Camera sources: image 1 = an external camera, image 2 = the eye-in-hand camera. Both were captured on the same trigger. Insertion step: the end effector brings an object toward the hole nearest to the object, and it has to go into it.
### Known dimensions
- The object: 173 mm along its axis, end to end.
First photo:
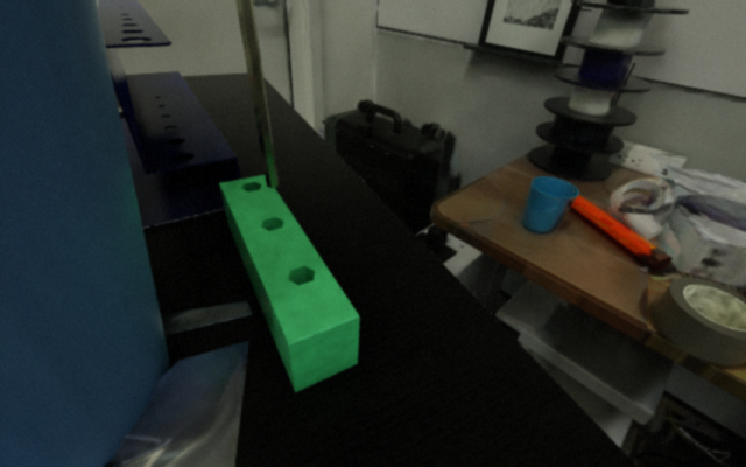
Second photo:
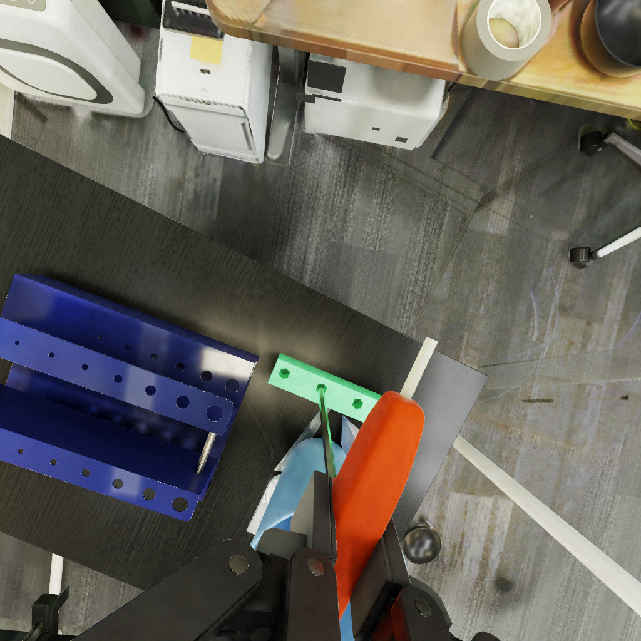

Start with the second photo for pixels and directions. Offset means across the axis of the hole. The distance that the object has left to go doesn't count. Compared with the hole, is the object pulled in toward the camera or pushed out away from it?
Pulled in
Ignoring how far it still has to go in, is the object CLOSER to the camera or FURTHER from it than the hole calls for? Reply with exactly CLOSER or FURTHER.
CLOSER
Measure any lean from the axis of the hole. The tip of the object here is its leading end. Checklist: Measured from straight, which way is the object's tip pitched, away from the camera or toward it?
The tip is pitched 2° away from the camera.
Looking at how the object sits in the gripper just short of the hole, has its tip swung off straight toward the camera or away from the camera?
Its tip has swung 2° away from the camera.
